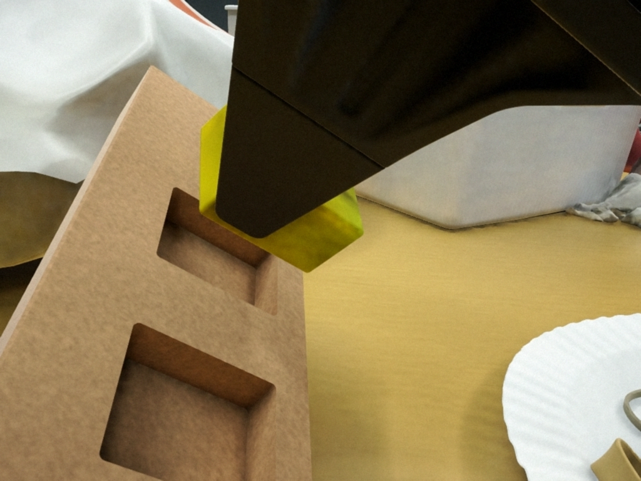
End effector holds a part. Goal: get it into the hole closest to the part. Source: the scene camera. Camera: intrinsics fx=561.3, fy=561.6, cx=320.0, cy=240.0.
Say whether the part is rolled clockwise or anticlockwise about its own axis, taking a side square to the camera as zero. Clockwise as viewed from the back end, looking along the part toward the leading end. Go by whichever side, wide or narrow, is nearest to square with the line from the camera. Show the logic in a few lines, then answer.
Across its leading end, its midline runs from (197, 167) to (302, 232)
Square to the camera, that would run from (208, 147) to (297, 255)
So it's rolled about 34° anticlockwise
Final answer: anticlockwise
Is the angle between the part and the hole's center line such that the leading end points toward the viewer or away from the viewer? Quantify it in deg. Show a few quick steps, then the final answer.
If it were straight, the part would be seen about 62° from end-on
It's seen about 60° from end-on
Its back end leans 62 - 60 = 2° toward the viewer, so its leading end points away from the viewer
Final answer: 2° away
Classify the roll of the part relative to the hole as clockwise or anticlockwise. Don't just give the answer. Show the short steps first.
Across its leading end, its midline runs from (197, 167) to (302, 232)
Matched to the hole, that would run from (198, 159) to (302, 240)
So it's rolled about 10° anticlockwise
Final answer: anticlockwise
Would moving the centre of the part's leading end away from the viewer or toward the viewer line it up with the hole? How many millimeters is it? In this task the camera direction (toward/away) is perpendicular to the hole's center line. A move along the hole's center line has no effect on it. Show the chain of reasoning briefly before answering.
Leading end at (253, 202), hole at (223, 249)
Gap along the axis ≈ 18.8 mm
Pushed straight in, it lands at (209, 253)
Its miss has a component of 12.4 px toward the viewer
Scale that way ≈ 2.29 px/mm
Offset = 12.4 / 2.29 = 5.4 mm
Final answer: 5.4 mm away
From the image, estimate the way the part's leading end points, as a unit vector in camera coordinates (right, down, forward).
[-0.72, 0.51, 0.46]
